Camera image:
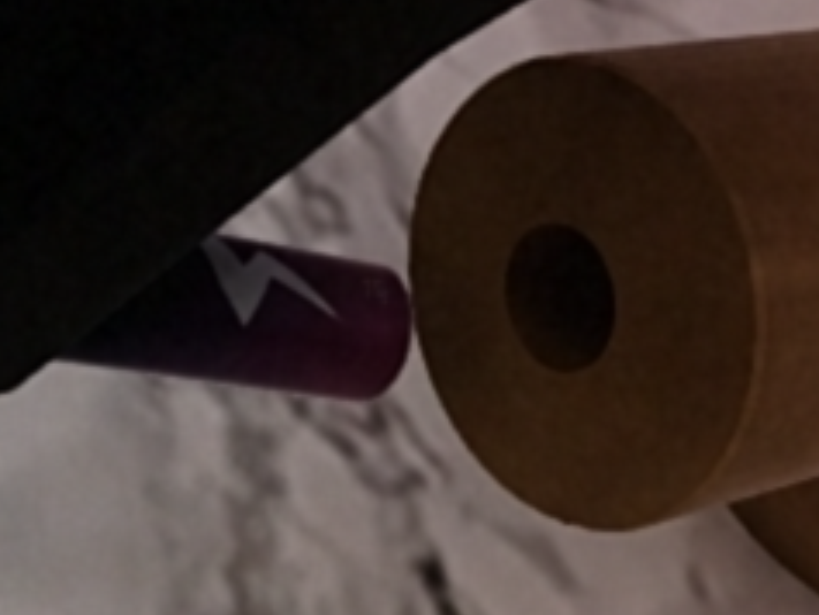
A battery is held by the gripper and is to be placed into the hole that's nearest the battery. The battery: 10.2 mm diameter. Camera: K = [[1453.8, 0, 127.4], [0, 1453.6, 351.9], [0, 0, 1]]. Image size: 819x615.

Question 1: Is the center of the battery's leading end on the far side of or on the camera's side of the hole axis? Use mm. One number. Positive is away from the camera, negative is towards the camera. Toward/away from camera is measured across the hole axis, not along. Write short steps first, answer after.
Leading end at [377, 335], hole at [557, 298]
Gap along the axis ≈ 19.2 mm
Pushed straight in, it lands at [576, 296]
Its miss has a component of 18.8 px towards the camera
Scale that way ≈ 9.14 px/mm
Offset = 18.8 / 9.14 = 2.1 mm
Answer: -2.1
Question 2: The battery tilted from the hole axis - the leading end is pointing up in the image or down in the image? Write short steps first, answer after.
Leading end at [377, 335]
10 mm back along its center line: [256, 315]
If it were straight, that would be at [260, 358]
The difference has a component of 42.9 px up in the image
At about 14.5 px/mm, that's 42.9 / 14.5 = 3.0 mm
Its rear end leans asin(3.0 / 10) = 17° that way, so its leading end points down in the image
Answer: down
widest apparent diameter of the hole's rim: 152 px
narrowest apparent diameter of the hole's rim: 108 px
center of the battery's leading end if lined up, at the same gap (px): [360, 337]
